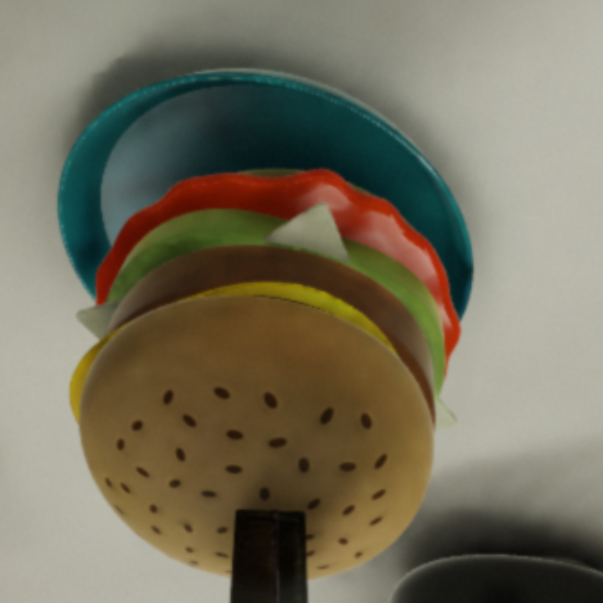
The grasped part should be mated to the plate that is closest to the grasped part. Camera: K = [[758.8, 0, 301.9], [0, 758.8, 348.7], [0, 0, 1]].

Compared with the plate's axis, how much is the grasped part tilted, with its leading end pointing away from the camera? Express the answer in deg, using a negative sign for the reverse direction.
9
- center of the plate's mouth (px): (259, 269)
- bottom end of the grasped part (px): (286, 301)
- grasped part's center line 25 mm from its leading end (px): (273, 373)
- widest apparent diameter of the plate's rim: 412 px
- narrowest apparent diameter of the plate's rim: 298 px
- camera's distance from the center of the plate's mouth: 18.2 cm
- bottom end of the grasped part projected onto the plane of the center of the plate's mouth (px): (292, 279)
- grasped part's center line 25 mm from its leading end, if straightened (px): (262, 384)
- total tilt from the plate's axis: 10 degrees
